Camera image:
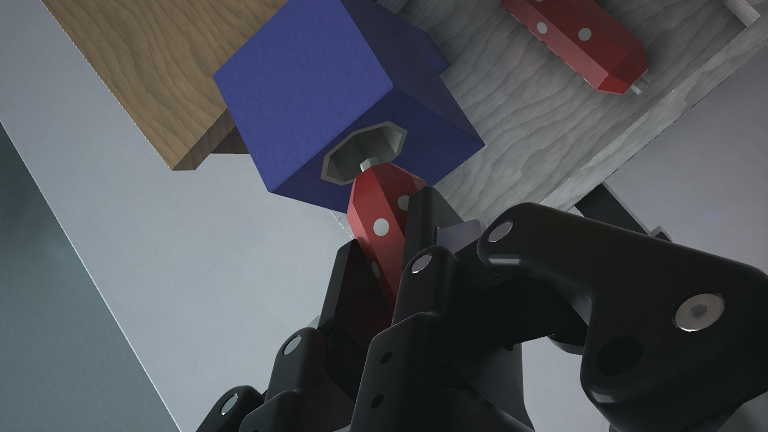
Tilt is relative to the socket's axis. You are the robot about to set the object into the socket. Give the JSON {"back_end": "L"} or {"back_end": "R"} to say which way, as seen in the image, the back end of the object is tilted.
{"back_end": "L"}

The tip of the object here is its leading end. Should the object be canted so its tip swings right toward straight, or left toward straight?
Left

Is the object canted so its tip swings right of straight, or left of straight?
Right

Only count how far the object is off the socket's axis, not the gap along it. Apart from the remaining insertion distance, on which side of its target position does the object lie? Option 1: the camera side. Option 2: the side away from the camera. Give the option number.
1

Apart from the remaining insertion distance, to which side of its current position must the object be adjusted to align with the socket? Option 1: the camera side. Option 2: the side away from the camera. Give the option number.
2

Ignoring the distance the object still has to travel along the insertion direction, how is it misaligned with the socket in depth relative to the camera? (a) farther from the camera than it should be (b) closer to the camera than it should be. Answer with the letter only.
b

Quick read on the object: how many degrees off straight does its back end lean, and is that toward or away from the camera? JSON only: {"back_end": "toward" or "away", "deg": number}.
{"back_end": "away", "deg": 5.4}

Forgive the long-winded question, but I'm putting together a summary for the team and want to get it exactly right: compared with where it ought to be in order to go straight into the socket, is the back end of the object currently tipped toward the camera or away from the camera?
Away

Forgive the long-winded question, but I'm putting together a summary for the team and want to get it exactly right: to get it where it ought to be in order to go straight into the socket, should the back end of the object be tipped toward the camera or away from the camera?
Toward
